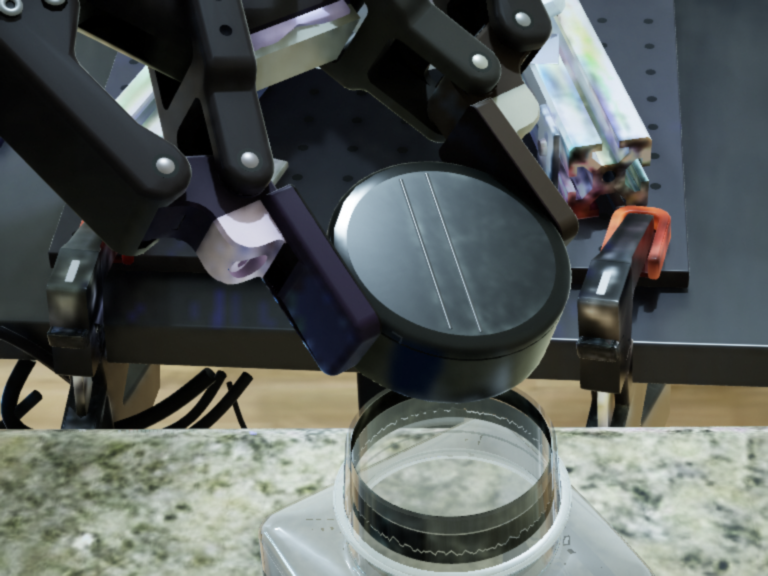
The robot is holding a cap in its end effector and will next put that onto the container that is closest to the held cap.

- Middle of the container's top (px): [450, 443]
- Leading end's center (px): [432, 306]
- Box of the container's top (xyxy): [344, 371, 558, 521]
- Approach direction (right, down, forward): [0.04, 0.77, 0.64]
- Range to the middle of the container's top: 44.6 cm
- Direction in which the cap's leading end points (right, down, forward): [-0.20, 0.63, 0.75]
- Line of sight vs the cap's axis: 41.2 deg
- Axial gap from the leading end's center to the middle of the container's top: 28.0 mm
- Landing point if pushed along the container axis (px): [435, 397]
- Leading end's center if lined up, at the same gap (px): [448, 351]
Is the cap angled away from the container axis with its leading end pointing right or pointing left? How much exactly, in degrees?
Left, 14.0 deg
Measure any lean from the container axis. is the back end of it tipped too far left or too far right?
right
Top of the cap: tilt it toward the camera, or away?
Away
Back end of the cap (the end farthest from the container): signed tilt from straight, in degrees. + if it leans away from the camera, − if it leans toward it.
-10.5°
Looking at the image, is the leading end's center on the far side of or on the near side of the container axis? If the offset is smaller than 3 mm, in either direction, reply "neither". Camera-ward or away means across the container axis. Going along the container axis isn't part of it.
Far side
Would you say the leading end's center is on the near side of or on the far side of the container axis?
Far side
